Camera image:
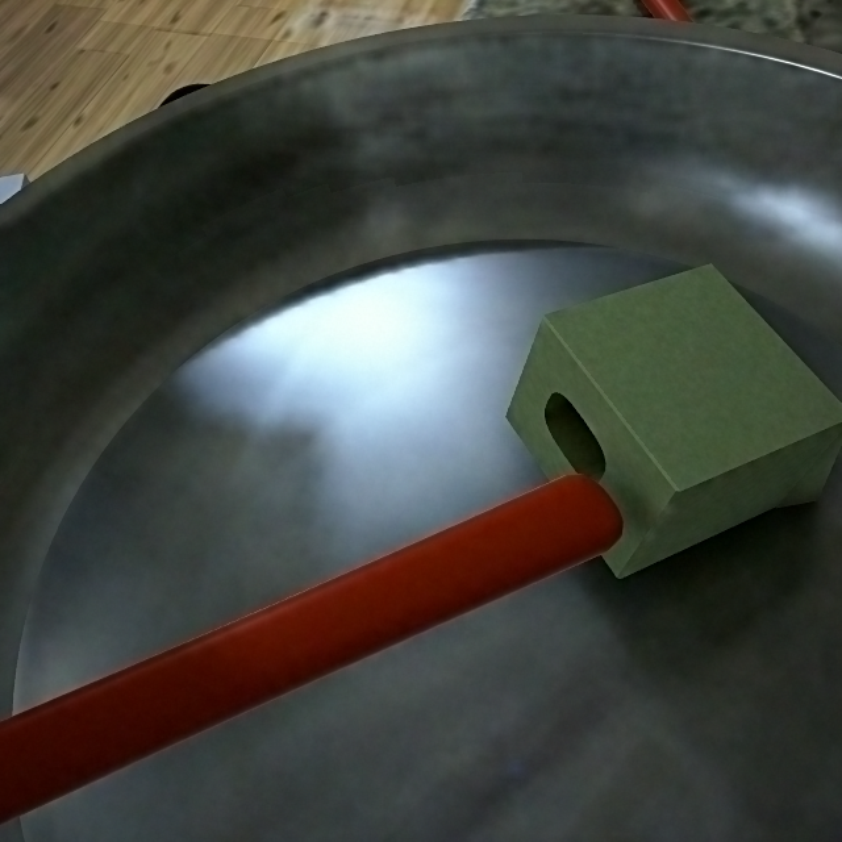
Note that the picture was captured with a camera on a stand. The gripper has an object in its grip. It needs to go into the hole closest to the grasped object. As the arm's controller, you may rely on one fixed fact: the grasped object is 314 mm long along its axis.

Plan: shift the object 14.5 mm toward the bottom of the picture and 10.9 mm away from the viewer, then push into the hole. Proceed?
No. That move goes the wrong way. Shift the object 14.5 mm toward the top of the picture and 10.9 mm away from the viewer. Then push it straight in.
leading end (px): [608, 503]
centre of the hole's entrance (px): [574, 438]
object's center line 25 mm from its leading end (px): [502, 549]
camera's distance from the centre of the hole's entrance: 19.7 cm
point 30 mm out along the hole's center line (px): [450, 485]
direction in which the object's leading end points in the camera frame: [0.86, -0.31, 0.42]
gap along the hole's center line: 5.2 mm
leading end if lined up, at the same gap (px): [553, 446]
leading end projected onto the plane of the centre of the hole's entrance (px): [629, 494]
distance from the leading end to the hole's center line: 18.1 mm
